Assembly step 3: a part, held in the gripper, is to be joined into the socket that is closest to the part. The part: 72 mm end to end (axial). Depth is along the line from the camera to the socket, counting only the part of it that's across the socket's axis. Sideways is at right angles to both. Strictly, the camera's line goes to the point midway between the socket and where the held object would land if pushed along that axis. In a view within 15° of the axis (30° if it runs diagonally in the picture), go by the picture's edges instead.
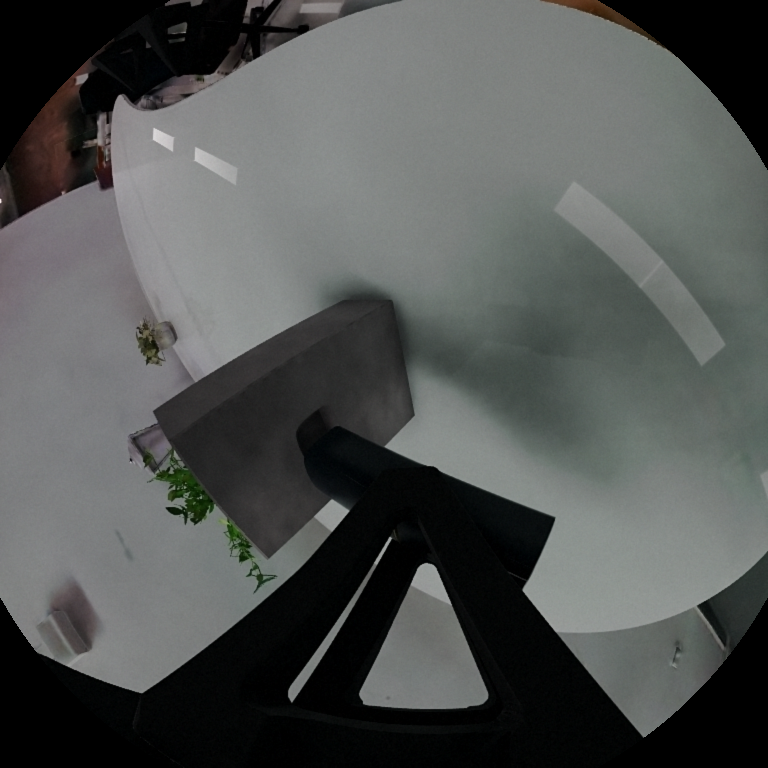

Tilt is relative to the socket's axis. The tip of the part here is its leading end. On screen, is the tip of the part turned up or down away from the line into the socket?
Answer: up

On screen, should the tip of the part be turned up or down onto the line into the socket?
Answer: down

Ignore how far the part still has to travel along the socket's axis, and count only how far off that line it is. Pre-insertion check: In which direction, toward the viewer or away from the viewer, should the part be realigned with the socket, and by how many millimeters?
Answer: Away from the viewer, 4.2 mm

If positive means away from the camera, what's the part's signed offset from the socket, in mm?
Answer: -4.2 mm

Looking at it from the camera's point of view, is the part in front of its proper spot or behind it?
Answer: front

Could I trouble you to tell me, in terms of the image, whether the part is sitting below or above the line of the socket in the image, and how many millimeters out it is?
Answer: Below, 6.1 mm

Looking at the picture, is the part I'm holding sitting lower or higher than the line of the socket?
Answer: lower

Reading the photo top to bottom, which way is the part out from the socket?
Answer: Toward the bottom
